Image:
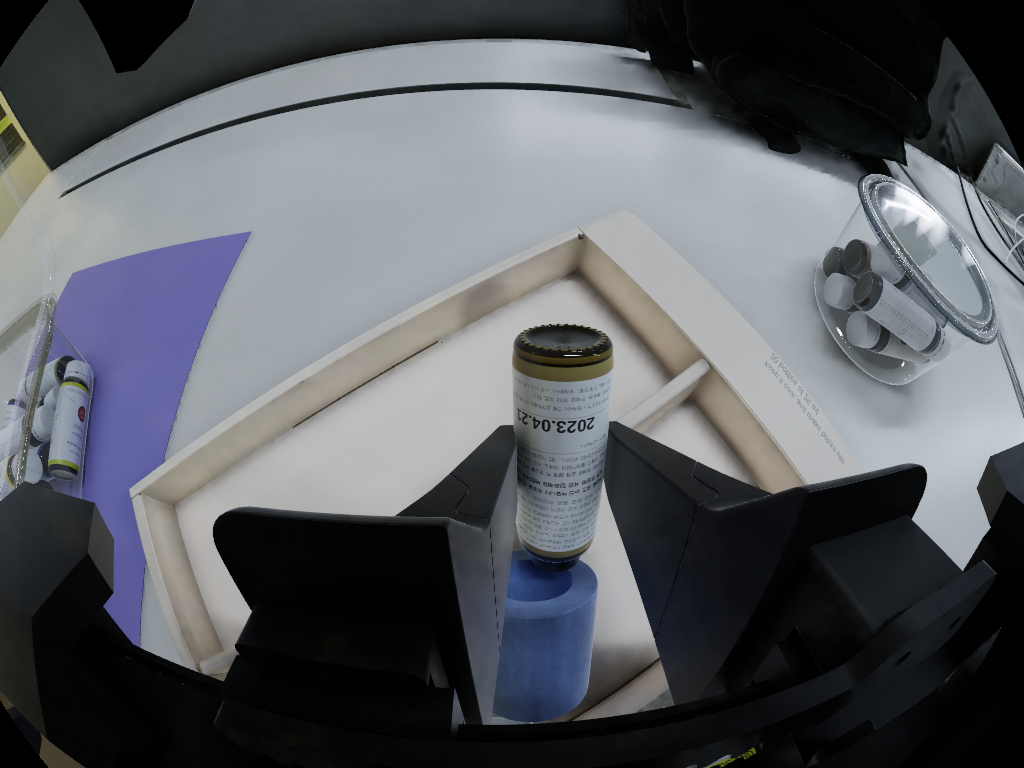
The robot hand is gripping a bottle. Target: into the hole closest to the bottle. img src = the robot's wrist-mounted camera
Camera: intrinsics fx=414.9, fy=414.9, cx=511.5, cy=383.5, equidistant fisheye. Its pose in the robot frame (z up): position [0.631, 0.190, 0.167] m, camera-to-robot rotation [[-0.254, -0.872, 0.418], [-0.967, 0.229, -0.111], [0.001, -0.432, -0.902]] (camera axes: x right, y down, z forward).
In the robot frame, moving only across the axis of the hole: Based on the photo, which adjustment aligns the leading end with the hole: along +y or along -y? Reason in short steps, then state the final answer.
Move right ≈ -7.1 mm, along [-0.28, -0.96, 0.07]
Move to the far side ≈ -10.8 mm, along [0.46, -0.20, -0.86]
y: -7.1 × -0.96 + -10.8 × -0.2 = 9.0 mm
Final answer: +y
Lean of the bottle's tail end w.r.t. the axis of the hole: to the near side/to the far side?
near side
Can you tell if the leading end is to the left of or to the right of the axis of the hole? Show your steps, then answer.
Leading end at (555, 552), hole at (531, 578)
Gap along the axis ≈ 3.3 mm
Pushed straight in, it lands at (554, 561)
Its miss has a component of 23.4 px right
Scale that way ≈ 3.29 px/mm
Offset = 23.4 / 3.29 = 7.1 mm
Final answer: right
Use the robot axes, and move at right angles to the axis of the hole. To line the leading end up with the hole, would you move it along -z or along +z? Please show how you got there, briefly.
Move right ≈ -7.1 mm, along [-0.28, -0.96, 0.07]
Move to the far side ≈ -10.8 mm, along [0.46, -0.20, -0.86]
z: -7.1 × 0.07 + -10.8 × -0.86 = 8.8 mm
Final answer: +z
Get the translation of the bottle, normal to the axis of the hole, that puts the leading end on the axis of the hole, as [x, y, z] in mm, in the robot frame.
[-3.0, 9.0, 8.8]
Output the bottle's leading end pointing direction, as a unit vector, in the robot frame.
[-0.63, 0.14, -0.76]
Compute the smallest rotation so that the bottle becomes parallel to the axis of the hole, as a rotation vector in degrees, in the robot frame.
[5, 19, -1]
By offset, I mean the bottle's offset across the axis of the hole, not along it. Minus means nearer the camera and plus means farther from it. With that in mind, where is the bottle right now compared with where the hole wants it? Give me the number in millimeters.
+10.8 mm
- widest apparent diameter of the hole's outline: 84 px
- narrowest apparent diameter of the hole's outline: 42 px
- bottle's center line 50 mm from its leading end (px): (561, 413)
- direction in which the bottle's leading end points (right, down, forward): [0.03, 0.91, 0.41]
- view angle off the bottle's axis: 42 degrees
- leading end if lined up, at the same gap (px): (531, 569)
